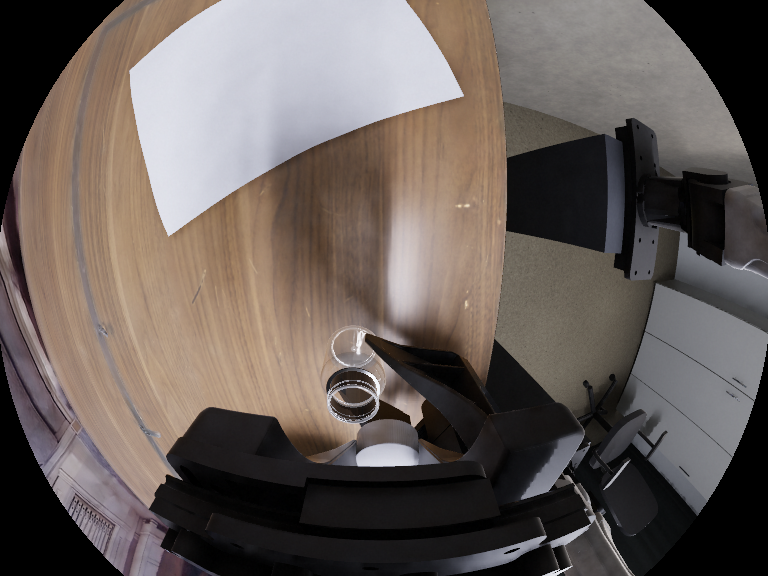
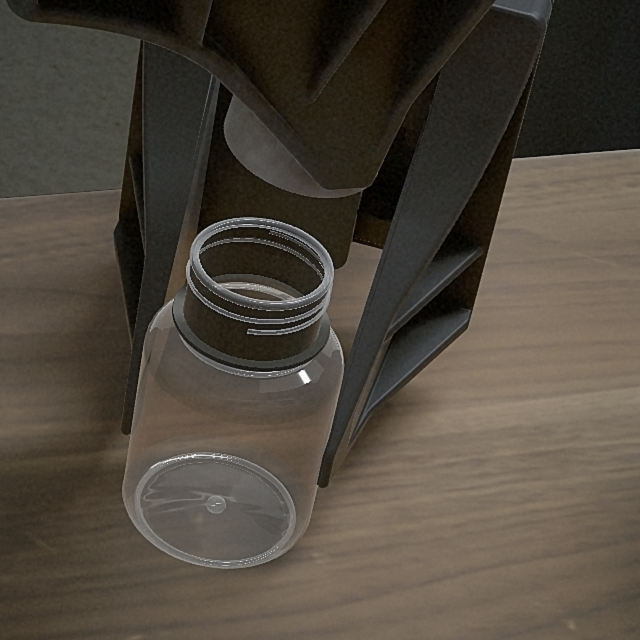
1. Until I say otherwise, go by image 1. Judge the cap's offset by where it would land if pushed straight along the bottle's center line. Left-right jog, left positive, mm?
20.2 mm

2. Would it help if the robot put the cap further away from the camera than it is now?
No

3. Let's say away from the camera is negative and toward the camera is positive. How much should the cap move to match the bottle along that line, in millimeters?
+14.7 mm

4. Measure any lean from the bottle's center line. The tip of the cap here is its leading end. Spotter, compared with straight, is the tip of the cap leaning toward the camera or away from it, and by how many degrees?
Toward the camera, 5°

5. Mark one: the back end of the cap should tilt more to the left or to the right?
right

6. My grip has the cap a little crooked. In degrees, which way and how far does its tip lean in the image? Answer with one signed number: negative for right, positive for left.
-5°
